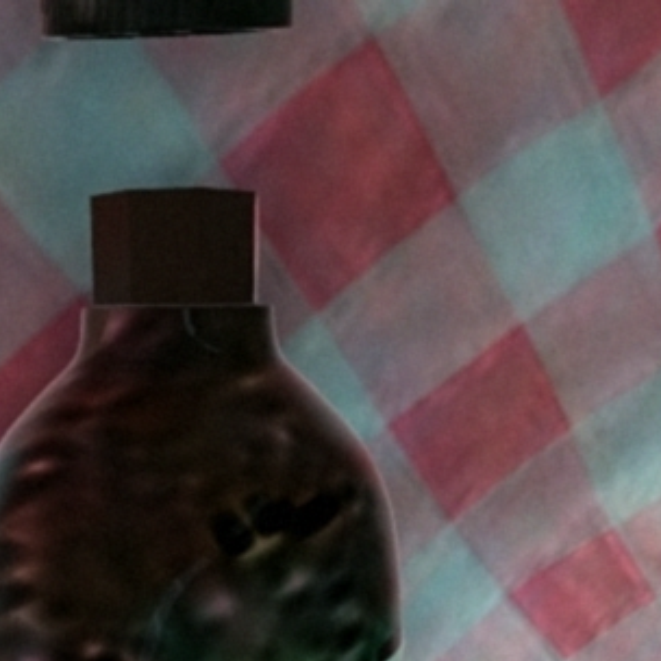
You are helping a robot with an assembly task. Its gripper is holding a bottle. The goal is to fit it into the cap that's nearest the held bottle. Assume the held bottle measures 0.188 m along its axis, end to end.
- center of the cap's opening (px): [166, 34]
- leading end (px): [176, 196]
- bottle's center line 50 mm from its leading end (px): [180, 554]
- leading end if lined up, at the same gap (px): [172, 208]
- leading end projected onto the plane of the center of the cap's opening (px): [171, 36]

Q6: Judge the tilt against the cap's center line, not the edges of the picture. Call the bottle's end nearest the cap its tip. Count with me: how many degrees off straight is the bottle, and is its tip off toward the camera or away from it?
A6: 13 degrees, away from the camera.

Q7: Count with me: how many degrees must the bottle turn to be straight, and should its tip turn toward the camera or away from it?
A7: 13 degrees, toward the camera.

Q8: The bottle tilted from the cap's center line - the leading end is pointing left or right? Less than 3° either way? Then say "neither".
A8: neither
